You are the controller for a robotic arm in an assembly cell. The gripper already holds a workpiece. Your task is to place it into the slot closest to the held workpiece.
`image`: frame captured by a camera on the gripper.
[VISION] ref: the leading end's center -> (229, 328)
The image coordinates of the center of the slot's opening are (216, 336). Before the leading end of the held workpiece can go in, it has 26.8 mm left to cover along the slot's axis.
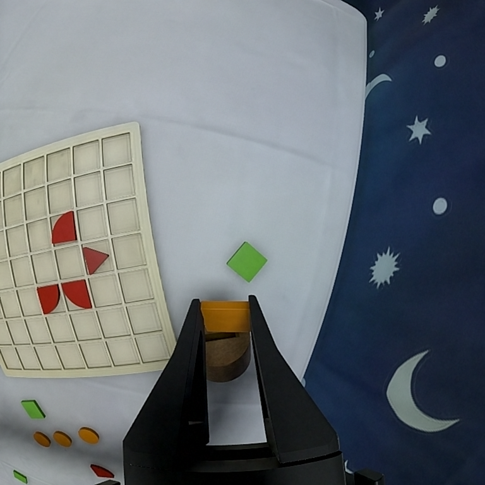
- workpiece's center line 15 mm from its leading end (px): (226, 315)
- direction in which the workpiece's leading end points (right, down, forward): [0.04, 0.73, 0.69]
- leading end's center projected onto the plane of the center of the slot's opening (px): (232, 349)
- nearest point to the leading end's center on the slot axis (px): (211, 314)

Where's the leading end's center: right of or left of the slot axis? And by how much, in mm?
8.9 mm right

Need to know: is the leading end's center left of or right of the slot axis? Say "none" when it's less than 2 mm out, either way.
right

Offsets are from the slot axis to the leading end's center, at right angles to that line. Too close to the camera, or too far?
Too close.

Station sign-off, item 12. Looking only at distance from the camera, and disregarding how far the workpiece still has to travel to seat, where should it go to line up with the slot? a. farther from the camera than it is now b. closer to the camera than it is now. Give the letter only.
a

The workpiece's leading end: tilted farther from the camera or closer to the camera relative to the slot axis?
farther

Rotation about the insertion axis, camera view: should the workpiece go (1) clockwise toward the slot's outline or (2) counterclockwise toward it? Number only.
2

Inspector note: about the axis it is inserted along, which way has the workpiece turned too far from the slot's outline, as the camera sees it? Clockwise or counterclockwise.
clockwise

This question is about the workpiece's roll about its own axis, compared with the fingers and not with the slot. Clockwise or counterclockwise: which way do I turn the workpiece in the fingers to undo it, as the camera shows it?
counterclockwise

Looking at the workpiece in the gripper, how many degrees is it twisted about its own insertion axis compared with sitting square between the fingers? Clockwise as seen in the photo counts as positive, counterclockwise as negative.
5°
